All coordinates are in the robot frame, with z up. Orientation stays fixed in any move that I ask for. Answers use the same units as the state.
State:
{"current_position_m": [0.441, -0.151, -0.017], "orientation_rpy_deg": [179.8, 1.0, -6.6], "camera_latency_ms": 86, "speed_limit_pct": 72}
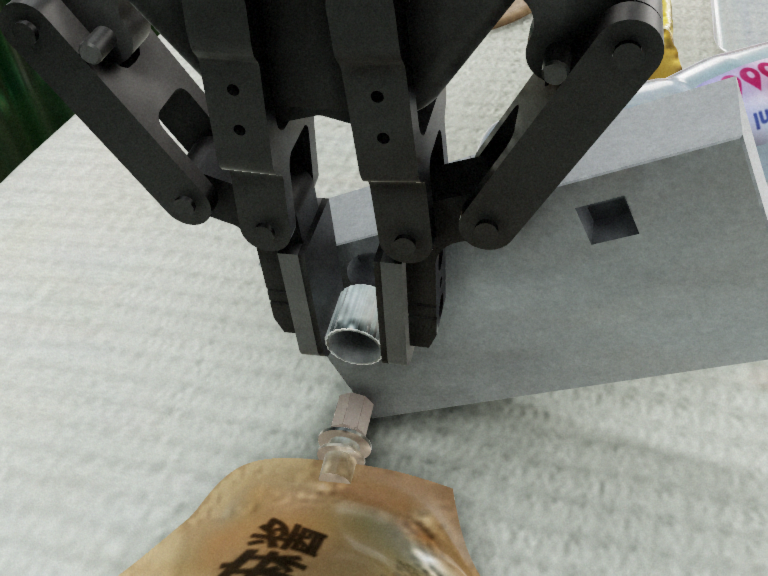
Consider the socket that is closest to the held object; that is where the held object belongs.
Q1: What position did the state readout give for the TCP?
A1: [0.441, -0.151, -0.017]
